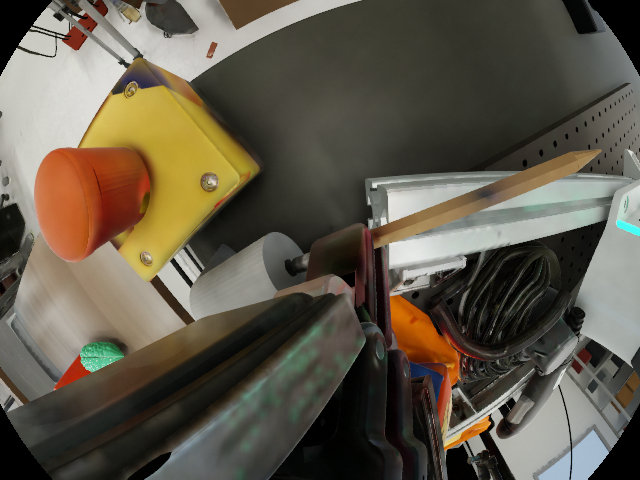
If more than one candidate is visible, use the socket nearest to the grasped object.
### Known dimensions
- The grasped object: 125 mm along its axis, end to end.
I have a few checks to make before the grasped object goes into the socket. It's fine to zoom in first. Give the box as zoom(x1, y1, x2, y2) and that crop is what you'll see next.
zoom(240, 210, 340, 310)
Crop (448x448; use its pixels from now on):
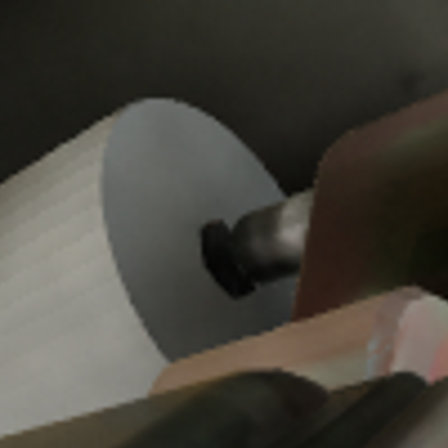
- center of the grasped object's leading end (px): (251, 251)
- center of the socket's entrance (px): (227, 259)
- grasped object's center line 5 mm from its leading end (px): (294, 236)
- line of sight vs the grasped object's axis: 54°
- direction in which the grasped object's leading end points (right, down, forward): [-0.81, 0.32, 0.48]
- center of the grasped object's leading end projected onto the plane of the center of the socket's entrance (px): (238, 258)
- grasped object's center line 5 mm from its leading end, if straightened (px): (295, 229)
